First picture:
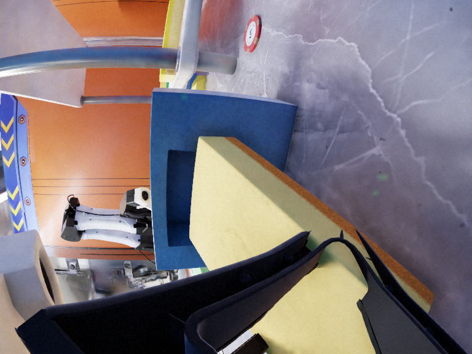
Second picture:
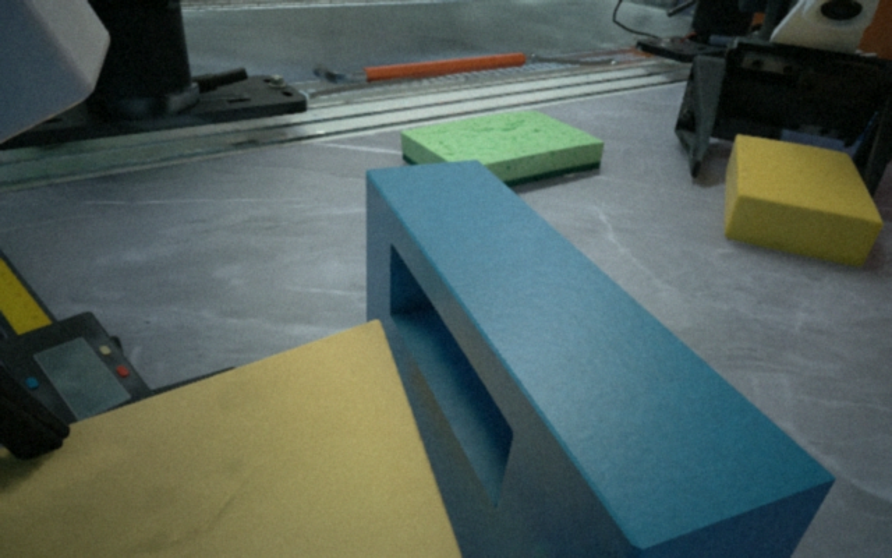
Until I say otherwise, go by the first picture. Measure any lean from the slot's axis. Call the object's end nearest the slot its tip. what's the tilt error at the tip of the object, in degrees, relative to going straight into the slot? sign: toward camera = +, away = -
+9°
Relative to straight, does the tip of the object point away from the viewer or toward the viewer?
toward
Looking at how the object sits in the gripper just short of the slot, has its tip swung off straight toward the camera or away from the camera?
Its tip has swung 9° toward the camera.
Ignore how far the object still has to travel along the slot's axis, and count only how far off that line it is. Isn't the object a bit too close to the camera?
Yes
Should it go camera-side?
No.
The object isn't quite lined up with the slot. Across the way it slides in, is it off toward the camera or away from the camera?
toward
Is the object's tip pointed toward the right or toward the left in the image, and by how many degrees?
Toward the left, 12°
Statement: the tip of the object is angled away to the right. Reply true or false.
false
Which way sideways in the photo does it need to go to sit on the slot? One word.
left
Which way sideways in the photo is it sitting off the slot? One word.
right
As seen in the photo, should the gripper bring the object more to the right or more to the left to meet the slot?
It should bring it more to the left.
